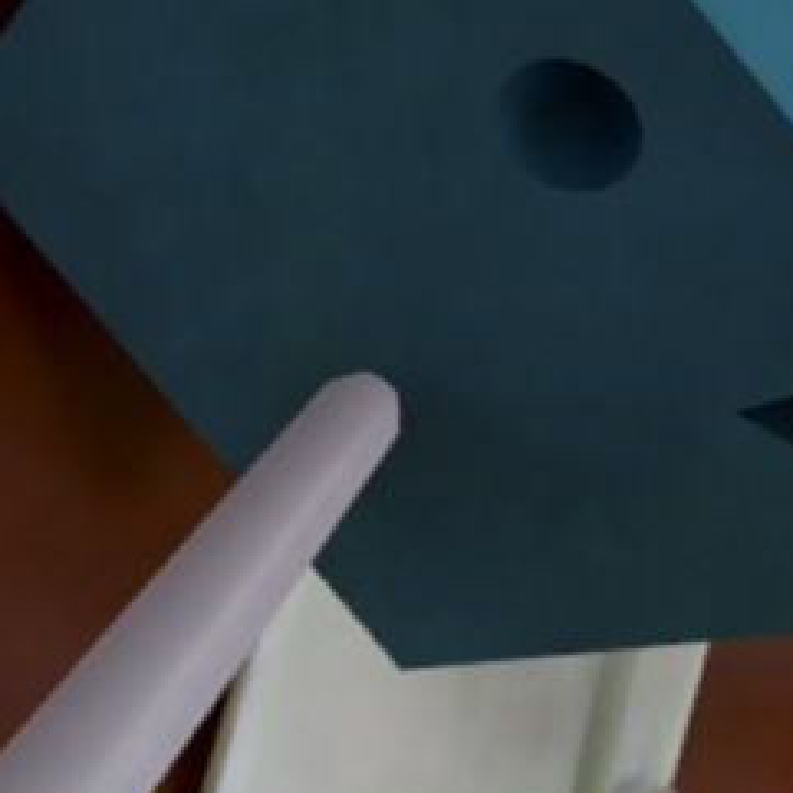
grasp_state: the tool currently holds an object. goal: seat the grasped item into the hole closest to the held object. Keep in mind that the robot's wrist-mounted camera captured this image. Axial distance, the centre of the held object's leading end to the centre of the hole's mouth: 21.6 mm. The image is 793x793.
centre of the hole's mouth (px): (565, 127)
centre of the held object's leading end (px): (376, 390)
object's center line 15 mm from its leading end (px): (210, 602)
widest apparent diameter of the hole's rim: 155 px
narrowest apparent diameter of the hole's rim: 125 px
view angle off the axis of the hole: 40°
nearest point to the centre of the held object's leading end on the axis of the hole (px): (365, 342)
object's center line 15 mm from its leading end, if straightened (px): (204, 582)
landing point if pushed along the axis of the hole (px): (570, 174)
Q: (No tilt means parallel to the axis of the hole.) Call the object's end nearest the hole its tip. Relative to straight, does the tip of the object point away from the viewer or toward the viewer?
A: toward
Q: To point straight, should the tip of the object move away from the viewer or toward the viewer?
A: away
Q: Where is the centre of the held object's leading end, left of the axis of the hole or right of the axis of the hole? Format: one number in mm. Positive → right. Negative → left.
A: 2
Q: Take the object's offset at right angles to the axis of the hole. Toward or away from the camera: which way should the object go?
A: Toward the camera
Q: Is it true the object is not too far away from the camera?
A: No
